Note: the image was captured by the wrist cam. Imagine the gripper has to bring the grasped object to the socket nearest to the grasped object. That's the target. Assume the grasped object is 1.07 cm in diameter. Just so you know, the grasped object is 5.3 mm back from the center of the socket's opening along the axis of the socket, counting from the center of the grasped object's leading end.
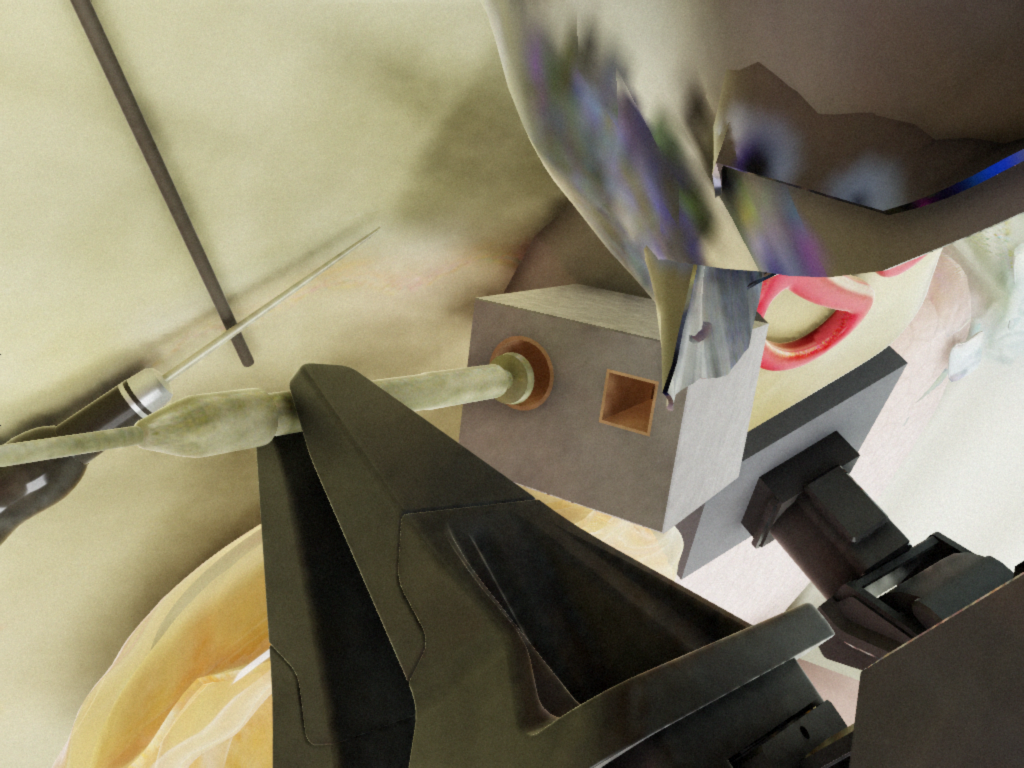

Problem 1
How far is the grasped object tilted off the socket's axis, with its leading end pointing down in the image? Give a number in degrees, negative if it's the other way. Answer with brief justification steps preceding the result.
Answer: Leading end at (516, 377)
50 mm back along its center line: (353, 402)
If it were straight, that would be at (357, 423)
The difference has a component of 21.5 px up in the image
At about 6.2 px/mm, that's 21.5 / 6.2 = 3.5 mm
Its tail end leans asin(3.5 / 50) = 4° that way, so its leading end points down in the image
Answer: 4
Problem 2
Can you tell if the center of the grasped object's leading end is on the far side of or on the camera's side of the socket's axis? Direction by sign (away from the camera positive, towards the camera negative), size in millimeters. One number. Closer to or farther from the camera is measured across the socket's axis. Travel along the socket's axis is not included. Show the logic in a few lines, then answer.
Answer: Leading end at (516, 377), socket at (520, 373)
Gap along the axis ≈ 5.3 mm
Pushed straight in, it lands at (529, 373)
Its miss has a component of 8.3 px towards the camera
Scale that way ≈ 4.0 px/mm
Offset = 8.3 / 4.0 = 2.1 mm
Answer: -2.1
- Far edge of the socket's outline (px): (493, 381)
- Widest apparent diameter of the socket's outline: 67 px
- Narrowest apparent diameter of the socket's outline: 57 px
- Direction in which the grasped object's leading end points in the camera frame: [0.53, -0.09, 0.84]
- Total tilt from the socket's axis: 4 degrees
